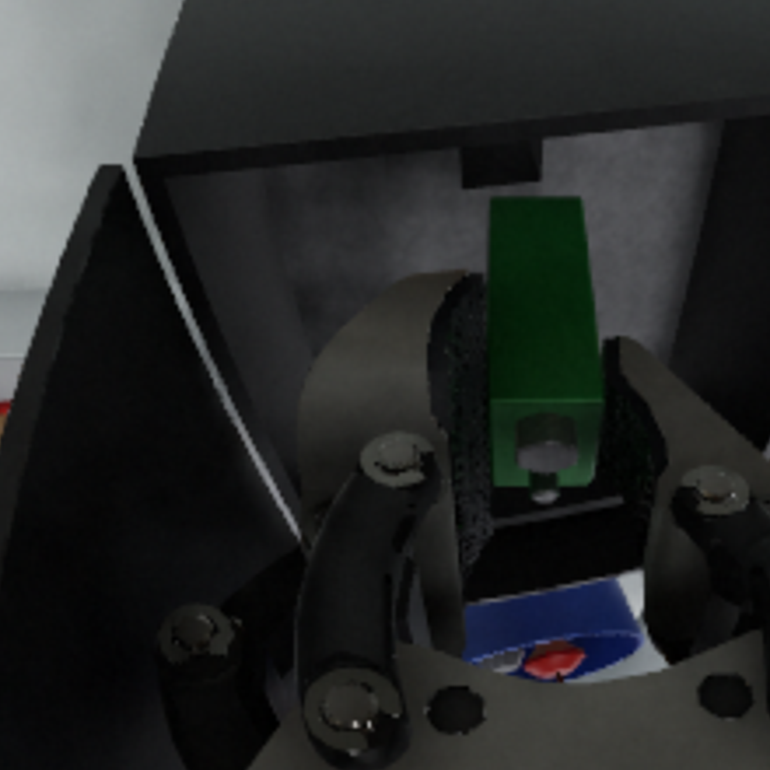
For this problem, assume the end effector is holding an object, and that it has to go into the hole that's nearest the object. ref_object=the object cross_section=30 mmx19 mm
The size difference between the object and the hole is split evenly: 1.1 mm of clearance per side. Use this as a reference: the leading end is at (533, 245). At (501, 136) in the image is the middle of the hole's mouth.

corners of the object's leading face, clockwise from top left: (488, 192), (582, 192), (573, 291), (490, 291)
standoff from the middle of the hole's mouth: 35.8 mm
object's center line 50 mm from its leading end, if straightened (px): (595, 446)
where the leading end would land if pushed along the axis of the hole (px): (504, 142)
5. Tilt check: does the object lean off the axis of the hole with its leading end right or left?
right
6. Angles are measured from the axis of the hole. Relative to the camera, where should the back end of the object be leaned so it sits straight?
Away from the camera
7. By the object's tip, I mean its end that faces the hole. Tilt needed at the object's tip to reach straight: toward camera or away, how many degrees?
Toward, 3°
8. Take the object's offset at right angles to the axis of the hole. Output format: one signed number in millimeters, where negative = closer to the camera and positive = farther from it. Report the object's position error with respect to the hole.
1.9
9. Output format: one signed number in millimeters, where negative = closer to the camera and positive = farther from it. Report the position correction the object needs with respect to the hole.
-1.9
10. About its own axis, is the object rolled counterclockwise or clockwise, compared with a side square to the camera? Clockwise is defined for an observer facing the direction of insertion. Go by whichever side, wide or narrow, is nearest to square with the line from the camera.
clockwise
